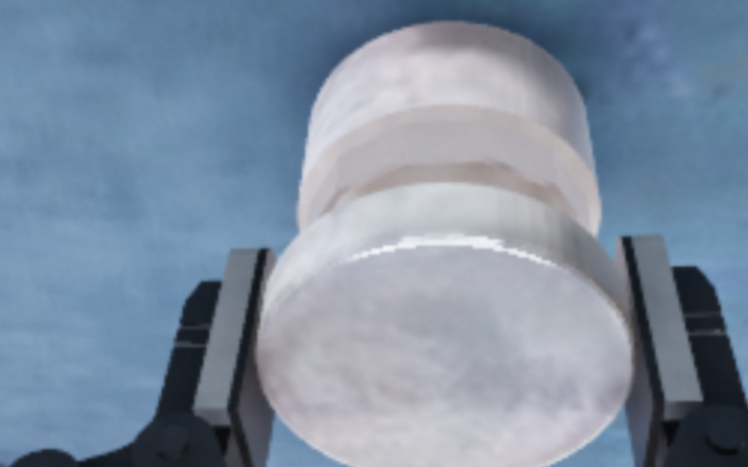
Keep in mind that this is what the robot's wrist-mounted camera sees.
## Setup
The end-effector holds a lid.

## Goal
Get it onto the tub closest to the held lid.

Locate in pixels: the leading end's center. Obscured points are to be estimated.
(443, 319)
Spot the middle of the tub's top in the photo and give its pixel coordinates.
(447, 262)
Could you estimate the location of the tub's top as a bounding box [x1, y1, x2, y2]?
[305, 154, 591, 350]
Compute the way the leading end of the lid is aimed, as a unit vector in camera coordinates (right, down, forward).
[0.07, -0.70, 0.71]
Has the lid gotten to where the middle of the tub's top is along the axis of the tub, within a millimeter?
no
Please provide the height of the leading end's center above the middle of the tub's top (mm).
20.7 mm
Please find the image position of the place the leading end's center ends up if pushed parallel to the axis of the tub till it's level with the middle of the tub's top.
(442, 228)
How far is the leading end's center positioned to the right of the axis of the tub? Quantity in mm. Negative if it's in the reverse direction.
-0.8
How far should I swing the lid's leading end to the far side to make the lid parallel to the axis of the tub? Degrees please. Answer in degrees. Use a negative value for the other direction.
-3
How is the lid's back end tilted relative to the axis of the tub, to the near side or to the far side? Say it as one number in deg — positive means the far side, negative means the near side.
-3
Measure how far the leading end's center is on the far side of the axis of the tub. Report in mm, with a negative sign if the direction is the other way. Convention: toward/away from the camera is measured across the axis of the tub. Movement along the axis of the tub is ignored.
-8.7
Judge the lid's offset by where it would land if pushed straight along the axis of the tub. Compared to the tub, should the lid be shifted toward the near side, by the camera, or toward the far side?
Toward the far side, 8.7 mm.
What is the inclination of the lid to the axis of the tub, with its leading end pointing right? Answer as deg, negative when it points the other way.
0
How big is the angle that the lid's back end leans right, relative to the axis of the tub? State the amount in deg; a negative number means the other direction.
0
